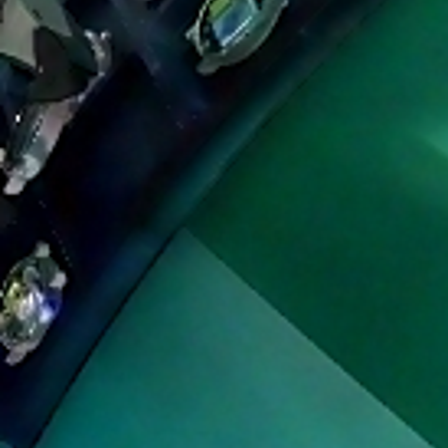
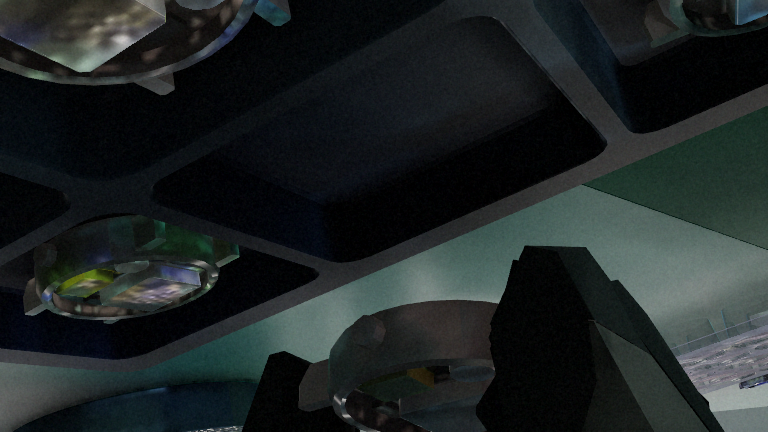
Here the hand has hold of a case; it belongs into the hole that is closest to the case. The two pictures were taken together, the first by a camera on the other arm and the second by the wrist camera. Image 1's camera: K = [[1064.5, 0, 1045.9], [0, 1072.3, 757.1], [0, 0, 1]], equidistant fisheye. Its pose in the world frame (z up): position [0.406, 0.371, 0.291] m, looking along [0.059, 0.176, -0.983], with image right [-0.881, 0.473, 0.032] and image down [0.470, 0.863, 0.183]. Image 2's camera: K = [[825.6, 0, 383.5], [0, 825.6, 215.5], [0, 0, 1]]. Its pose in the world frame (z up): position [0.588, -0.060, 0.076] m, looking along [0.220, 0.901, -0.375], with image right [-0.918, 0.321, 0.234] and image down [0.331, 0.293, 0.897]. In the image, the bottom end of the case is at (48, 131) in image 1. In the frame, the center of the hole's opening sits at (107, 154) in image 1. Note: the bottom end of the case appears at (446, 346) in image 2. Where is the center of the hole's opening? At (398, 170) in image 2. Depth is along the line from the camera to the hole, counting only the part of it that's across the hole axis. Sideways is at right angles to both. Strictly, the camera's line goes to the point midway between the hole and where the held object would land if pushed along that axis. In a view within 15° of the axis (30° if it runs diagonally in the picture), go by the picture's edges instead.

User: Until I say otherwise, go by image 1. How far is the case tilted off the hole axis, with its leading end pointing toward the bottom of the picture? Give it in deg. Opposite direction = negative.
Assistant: 1
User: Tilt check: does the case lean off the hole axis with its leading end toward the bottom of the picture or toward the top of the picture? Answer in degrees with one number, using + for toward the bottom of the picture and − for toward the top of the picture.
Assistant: 1
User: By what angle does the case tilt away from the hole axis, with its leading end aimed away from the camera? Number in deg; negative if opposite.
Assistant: -17
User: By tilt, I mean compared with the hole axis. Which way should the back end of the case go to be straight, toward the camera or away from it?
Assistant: Toward the camera, by 17°.
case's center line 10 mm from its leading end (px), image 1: (26, 123)
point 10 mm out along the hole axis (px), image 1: (89, 147)
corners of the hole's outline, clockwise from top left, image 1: (135, 45), (184, 134), (84, 270), (40, 173)
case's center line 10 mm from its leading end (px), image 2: (449, 407)
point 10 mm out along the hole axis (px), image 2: (412, 221)
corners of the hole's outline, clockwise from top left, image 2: (134, 194), (486, 5), (612, 150), (347, 265)
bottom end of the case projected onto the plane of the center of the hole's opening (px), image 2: (397, 169)
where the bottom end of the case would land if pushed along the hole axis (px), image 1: (107, 153)
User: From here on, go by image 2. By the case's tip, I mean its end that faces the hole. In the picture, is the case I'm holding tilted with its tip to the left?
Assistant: No
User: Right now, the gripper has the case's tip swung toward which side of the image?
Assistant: Right
